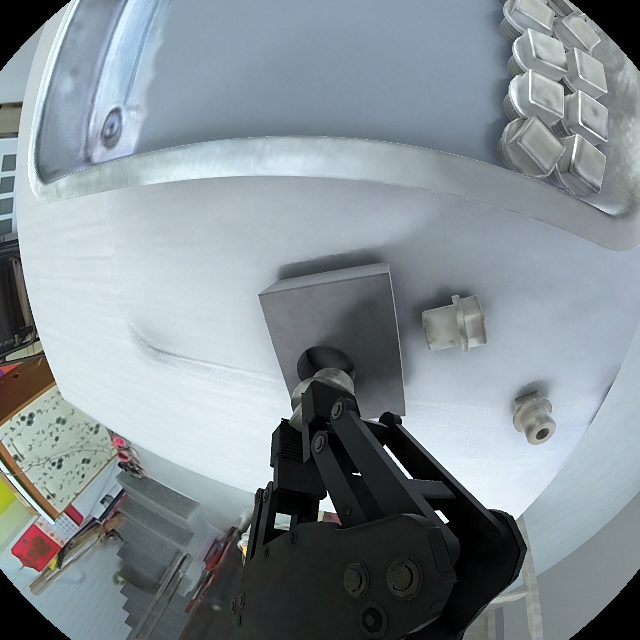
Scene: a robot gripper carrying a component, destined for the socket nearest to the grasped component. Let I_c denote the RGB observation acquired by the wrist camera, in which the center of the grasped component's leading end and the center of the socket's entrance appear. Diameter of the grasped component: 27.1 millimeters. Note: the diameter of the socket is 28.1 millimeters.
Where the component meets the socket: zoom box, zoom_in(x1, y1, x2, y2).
zoom_in(260, 300, 410, 450)
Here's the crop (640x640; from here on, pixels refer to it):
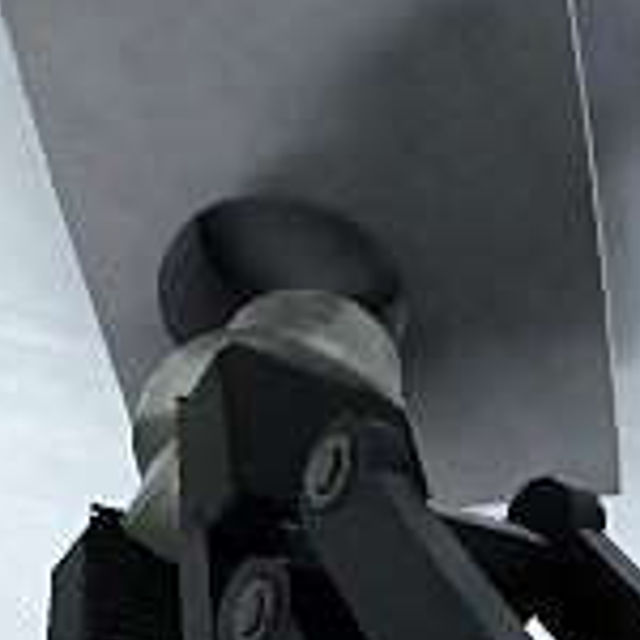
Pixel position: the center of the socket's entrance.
(278, 306)
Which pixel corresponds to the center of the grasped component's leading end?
(311, 366)
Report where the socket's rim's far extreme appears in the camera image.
(246, 399)
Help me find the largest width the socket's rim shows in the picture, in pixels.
254
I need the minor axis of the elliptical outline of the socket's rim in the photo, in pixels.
207
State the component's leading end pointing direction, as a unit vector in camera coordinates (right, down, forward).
[0.24, -0.30, 0.92]
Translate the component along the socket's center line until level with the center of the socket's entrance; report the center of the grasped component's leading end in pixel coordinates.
(323, 327)
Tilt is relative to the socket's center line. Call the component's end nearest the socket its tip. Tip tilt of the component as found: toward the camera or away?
As found, the tip is tilted 3.9° away from the camera.
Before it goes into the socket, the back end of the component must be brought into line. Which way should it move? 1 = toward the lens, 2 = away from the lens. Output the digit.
2
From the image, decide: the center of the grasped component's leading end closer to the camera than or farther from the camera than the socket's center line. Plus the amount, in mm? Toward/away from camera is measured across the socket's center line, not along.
0.7 mm farther
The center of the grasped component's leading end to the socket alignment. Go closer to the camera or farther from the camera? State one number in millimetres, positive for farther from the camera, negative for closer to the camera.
-0.7
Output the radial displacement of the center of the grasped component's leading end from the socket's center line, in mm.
5.6
